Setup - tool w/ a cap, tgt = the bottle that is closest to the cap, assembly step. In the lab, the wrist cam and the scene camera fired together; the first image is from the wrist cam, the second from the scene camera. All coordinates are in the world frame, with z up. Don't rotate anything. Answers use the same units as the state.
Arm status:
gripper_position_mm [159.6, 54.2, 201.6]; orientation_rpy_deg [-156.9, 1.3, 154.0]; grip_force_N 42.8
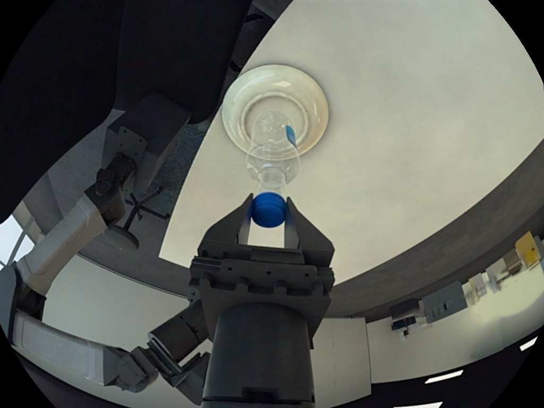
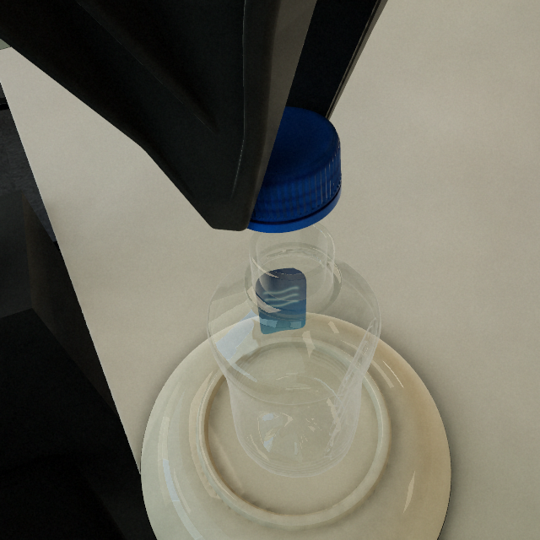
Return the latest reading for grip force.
42.8 N
